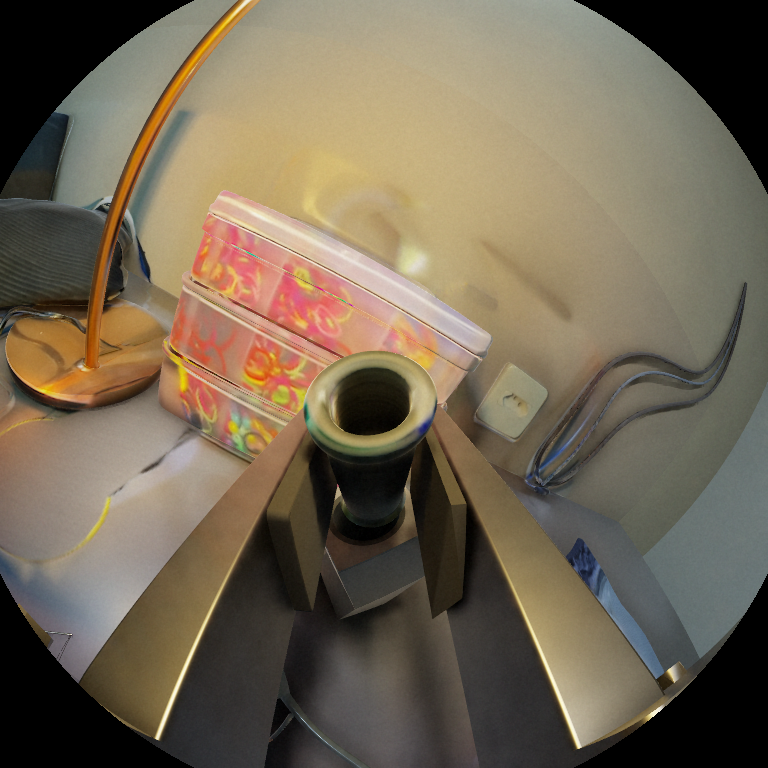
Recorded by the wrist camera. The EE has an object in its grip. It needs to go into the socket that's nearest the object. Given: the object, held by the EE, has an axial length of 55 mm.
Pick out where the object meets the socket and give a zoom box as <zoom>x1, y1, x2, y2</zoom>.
<zoom>170, 230, 500, 560</zoom>
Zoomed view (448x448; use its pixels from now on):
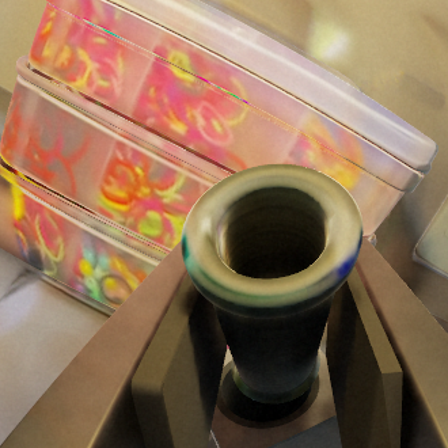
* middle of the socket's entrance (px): (266, 385)
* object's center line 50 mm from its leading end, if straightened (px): (256, 160)
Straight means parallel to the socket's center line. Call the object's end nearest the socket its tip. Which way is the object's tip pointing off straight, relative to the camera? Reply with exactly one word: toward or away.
away
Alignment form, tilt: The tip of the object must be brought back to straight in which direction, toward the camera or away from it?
The tip must be brought back 23° toward the camera.
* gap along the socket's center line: 8 mm
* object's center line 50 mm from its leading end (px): (262, 263)
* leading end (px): (275, 363)
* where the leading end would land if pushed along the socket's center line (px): (277, 382)
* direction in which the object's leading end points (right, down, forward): [0.00, 0.58, 0.82]
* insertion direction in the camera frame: [0.04, 0.85, 0.52]
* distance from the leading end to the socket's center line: 3 mm
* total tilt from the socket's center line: 23°
